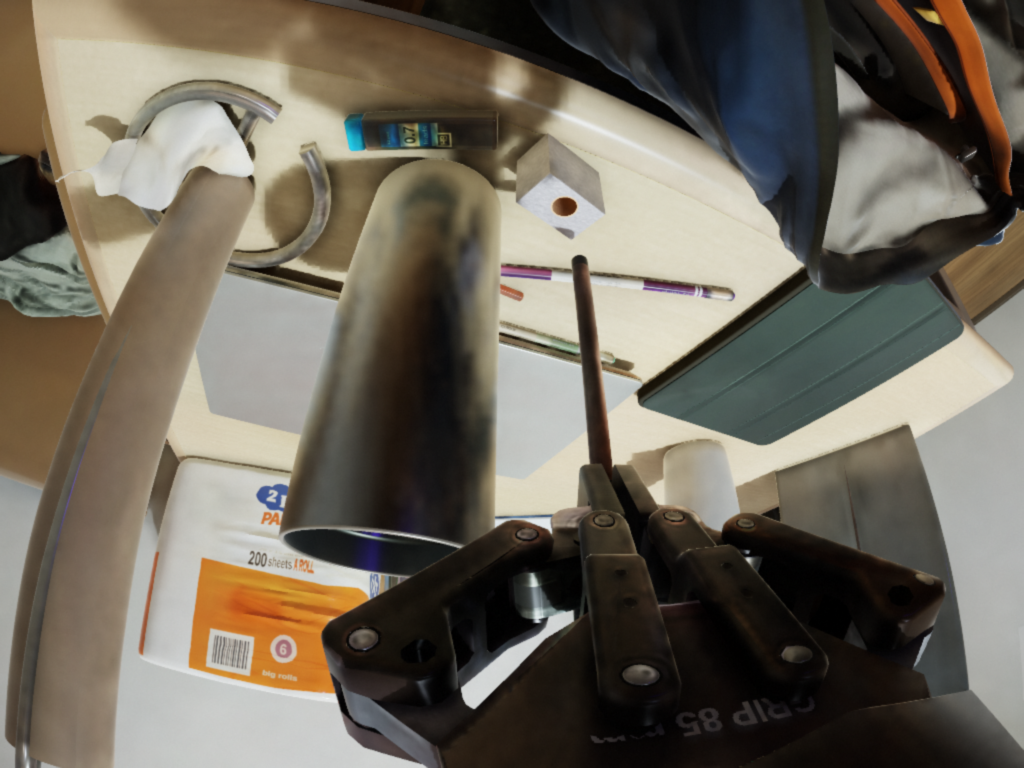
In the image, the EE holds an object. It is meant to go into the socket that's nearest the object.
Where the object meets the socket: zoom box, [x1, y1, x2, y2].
[500, 170, 660, 330]
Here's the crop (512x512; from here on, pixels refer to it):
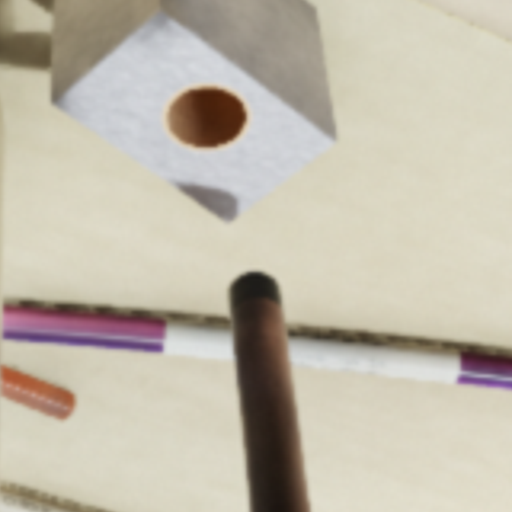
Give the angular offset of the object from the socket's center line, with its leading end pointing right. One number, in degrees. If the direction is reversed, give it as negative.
-1.5
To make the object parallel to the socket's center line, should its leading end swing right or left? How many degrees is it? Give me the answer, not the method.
right, 1.5 deg
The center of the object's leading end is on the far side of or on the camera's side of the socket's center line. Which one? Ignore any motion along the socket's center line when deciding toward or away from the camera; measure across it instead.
far side
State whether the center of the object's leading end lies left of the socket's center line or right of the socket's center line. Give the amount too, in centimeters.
right, 0.49 cm
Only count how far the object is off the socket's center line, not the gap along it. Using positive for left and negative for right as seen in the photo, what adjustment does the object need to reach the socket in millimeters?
+4.9 mm
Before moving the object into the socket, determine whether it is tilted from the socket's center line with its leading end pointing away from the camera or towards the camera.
away
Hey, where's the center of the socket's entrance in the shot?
(206, 117)
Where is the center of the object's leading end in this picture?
(253, 288)
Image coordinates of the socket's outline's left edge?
(166, 120)
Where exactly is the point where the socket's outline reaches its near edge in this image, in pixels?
(203, 86)
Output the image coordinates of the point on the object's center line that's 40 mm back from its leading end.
(277, 487)
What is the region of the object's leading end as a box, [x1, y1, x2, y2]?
[227, 268, 279, 308]
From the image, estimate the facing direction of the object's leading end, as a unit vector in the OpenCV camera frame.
[0.01, -0.81, 0.59]
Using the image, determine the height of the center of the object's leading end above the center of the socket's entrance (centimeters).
1.81 cm
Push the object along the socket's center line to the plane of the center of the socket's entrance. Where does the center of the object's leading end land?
(246, 206)
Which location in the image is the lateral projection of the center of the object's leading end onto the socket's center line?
(212, 198)
